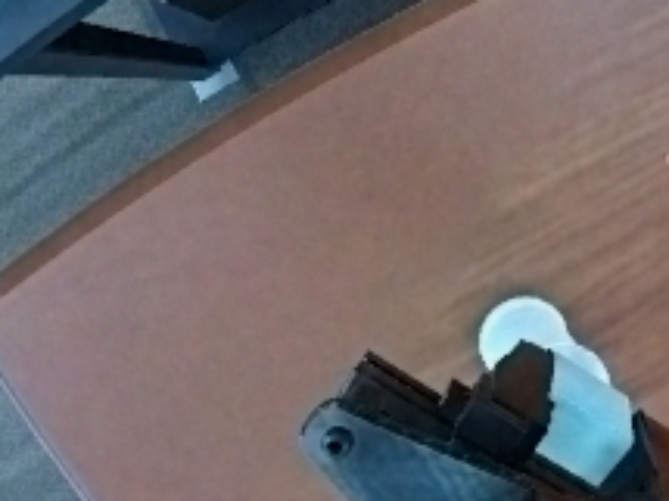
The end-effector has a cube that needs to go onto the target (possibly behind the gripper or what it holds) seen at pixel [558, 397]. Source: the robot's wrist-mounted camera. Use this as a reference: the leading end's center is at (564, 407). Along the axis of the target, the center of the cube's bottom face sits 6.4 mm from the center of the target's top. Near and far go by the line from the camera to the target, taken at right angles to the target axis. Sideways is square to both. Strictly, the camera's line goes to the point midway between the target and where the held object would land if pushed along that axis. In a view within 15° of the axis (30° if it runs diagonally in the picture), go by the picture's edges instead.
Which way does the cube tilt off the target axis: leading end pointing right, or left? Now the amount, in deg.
15° right

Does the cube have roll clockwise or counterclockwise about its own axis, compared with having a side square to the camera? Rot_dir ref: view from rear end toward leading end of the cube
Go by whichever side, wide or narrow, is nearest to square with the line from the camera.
Clockwise

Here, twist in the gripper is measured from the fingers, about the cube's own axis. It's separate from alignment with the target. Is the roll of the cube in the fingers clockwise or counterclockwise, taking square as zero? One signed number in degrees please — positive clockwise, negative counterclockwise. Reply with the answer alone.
1
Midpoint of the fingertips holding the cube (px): (565, 413)
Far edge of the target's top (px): (583, 438)
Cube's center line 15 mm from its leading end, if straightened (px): (579, 432)
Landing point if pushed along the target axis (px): (558, 398)
